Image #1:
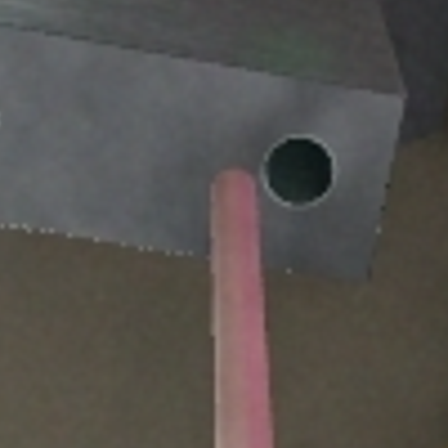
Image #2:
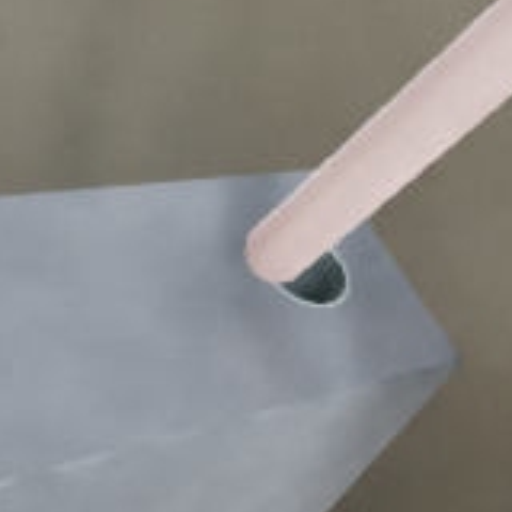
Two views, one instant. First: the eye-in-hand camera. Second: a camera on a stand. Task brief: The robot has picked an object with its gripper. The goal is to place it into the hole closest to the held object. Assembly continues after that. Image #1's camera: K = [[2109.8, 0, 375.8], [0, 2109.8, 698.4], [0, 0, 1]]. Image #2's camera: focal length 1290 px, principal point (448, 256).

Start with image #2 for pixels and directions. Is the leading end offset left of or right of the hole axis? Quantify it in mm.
left, 3.1 mm

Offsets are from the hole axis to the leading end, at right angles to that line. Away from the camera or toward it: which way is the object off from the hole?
toward

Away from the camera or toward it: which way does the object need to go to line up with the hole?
away

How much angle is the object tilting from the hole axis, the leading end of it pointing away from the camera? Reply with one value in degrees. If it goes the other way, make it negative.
4

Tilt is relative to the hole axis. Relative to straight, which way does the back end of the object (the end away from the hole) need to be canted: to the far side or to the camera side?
Far side

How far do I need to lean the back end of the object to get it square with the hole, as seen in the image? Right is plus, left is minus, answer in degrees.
-10°

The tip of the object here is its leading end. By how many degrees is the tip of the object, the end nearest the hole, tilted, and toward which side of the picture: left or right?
10° to the left

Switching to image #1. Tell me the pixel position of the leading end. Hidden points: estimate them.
(233, 182)

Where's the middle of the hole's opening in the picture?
(299, 171)

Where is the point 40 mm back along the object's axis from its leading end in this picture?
(241, 370)

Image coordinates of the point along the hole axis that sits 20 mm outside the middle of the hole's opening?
(307, 228)

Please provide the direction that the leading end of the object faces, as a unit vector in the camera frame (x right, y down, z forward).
[-0.07, -0.68, 0.73]

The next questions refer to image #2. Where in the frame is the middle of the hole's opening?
(305, 267)

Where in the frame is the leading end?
(264, 263)

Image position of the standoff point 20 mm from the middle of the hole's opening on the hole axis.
(420, 111)

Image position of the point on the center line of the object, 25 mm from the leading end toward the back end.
(456, 91)

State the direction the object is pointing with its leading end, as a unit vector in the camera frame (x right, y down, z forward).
[-0.63, 0.49, 0.60]

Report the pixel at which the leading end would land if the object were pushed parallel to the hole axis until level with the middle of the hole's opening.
(243, 291)

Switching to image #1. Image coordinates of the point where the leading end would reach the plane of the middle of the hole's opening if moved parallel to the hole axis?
(232, 172)

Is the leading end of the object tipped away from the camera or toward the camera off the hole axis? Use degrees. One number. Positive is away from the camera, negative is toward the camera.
-10

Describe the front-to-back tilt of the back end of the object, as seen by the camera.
Leaning away from the camera

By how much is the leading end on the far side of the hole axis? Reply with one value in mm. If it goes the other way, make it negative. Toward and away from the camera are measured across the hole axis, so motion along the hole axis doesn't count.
-0.7
